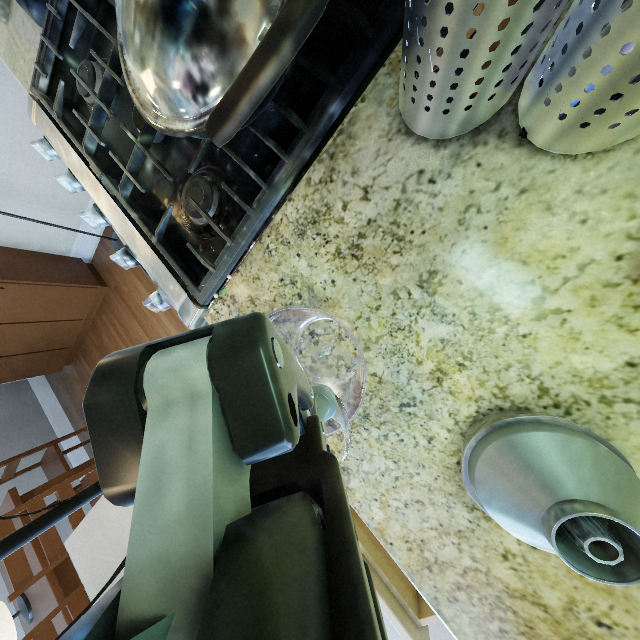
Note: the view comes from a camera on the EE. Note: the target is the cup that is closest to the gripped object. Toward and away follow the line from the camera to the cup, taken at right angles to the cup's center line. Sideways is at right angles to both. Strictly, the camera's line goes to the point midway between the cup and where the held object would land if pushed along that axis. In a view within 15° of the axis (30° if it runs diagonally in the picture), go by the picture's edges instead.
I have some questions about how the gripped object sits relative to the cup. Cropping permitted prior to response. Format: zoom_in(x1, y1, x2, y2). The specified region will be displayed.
zoom_in(210, 250, 510, 550)
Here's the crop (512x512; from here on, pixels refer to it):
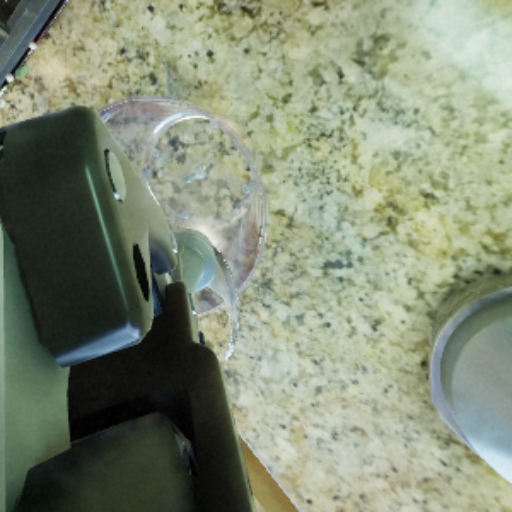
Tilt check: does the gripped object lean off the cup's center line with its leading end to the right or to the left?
left
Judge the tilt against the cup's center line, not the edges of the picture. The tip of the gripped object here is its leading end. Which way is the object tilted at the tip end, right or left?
Left
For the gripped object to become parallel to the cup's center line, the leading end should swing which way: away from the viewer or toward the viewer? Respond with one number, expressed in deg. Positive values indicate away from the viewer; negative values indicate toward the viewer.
-7
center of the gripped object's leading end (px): [191, 253]
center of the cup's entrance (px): [150, 209]
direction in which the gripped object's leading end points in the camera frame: [0.20, -0.03, 0.98]
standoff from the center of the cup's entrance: 17 mm
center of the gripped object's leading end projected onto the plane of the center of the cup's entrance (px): [200, 239]
